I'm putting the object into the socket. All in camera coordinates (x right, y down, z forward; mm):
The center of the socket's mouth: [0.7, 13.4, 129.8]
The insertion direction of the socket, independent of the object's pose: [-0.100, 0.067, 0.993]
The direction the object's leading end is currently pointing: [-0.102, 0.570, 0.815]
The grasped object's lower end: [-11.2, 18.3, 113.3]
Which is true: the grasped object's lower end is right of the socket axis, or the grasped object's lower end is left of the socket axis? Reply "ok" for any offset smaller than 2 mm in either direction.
Left
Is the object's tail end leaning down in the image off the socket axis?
No
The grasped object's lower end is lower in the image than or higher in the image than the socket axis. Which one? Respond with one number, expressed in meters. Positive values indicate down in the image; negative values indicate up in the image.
0.0060
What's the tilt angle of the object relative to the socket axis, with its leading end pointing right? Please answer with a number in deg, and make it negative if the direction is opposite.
-1
